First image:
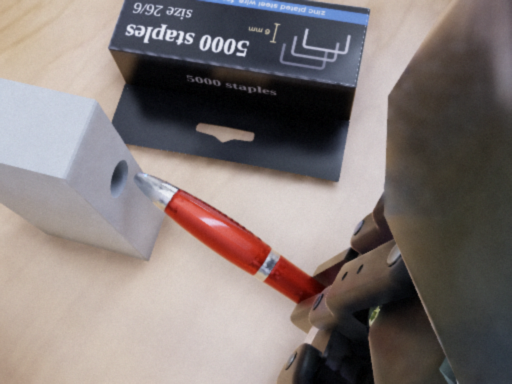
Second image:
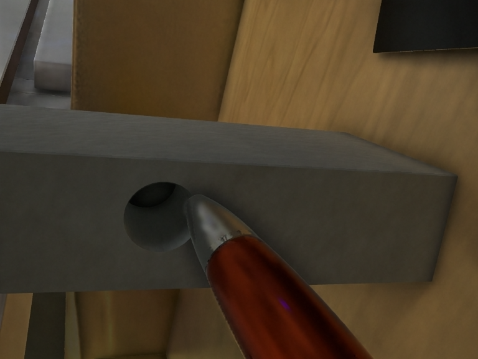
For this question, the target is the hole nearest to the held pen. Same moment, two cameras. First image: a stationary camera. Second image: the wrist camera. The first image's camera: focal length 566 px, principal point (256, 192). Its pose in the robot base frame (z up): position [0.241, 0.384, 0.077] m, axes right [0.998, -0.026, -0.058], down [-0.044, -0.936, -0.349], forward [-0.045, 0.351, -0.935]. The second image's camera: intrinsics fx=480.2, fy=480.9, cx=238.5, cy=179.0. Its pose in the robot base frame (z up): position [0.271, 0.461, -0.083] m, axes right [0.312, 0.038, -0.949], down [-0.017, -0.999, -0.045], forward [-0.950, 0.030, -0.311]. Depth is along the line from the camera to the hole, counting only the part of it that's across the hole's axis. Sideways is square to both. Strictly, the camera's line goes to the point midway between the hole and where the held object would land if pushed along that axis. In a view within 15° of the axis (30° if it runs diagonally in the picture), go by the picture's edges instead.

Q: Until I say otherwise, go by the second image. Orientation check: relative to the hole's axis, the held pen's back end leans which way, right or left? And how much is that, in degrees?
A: 4° right
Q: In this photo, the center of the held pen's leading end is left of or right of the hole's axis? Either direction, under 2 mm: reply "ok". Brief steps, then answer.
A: Leading end at (194, 202), hole at (162, 217)
Gap along the axis ≈ 3.0 mm
Pushed straight in, it lands at (191, 196)
Its miss has a component of 35.4 px right
Scale that way ≈ 5.72 px/mm
Offset = 35.4 / 5.72 = 6.2 mm
Answer: Right
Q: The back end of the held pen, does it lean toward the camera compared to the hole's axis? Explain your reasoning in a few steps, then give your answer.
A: If it were straight, the held pen would be seen about 22° from end-on
It's seen about 45° from end-on
Its back end leans 45 - 22 = 23° away from the camera, so its leading end points toward the camera
Answer: No
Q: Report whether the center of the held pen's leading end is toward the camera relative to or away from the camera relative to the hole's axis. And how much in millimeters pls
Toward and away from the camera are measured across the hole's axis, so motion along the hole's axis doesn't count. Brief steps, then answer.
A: The second image: leading end at (194, 202), hole at (162, 217)
The first image: leading end at (135, 175), hole at (119, 178)
Let g be the gap along the axis, d the offset away from the second image's camera, and s the offset to the right in the second image
s ≈ 6.2 mm
In the second image it looks -0.3 mm out along the axis: 0.38 g + 0.92 d - 0.09 s = -0.3
In the first image it looks 5.0 mm out along the axis: 0.93 g + 0.09 d + 0.36 s = 5.0
Solving: g = 3.1 mm, d = -1.0 mm
Answer: 1.0 mm toward
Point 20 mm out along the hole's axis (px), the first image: (175, 192)
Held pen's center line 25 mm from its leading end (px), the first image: (195, 216)
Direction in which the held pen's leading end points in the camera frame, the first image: [-0.83, -0.56, -0.01]
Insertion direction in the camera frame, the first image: [-0.96, -0.23, 0.15]
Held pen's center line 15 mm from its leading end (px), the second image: (235, 260)
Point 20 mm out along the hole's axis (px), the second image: (182, 268)
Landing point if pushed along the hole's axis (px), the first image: (127, 173)
